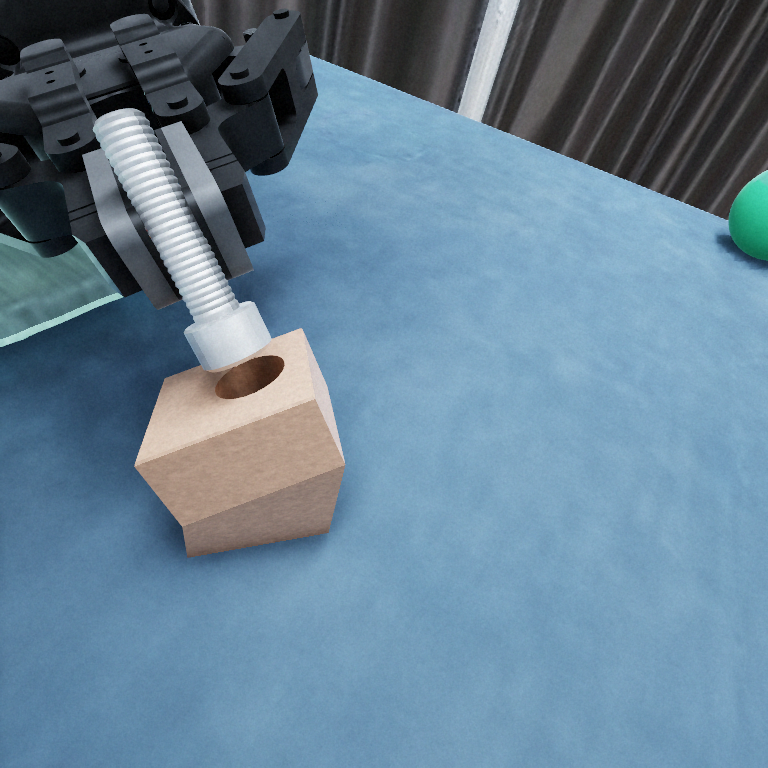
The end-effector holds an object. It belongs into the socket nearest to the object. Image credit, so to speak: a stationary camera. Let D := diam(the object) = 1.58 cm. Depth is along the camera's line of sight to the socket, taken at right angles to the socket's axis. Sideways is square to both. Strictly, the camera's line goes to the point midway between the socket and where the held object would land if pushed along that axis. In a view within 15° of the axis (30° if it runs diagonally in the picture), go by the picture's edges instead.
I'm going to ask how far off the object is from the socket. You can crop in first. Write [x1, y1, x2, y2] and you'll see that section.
[10, 50, 450, 490]
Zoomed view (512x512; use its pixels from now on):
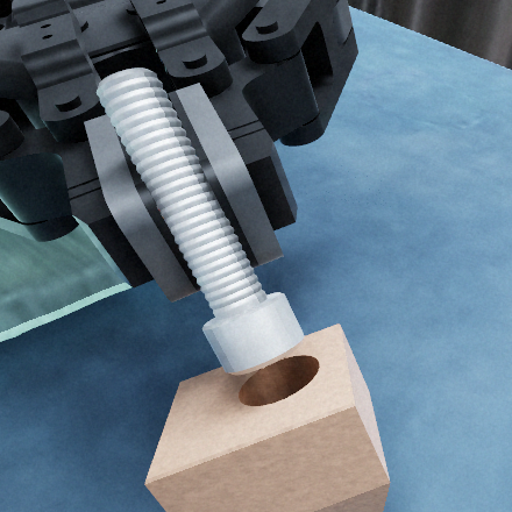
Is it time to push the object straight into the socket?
No. Swing the object's rear end 12° closer to the camera, pivoting on its leading end. Move the object 1.9 mm farther from the camera. Then guide it straight in.
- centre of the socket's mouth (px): [279, 379]
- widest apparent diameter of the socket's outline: 88 px
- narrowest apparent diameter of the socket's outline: 37 px
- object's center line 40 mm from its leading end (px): [155, 140]
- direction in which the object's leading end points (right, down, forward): [0.35, 0.87, 0.36]
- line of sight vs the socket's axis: 64°
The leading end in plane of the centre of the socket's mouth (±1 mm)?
no
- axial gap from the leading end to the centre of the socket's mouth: 6.1 mm
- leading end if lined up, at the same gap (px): [265, 353]
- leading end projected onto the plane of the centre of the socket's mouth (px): [281, 383]
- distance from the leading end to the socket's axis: 1.9 mm
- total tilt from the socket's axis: 12°
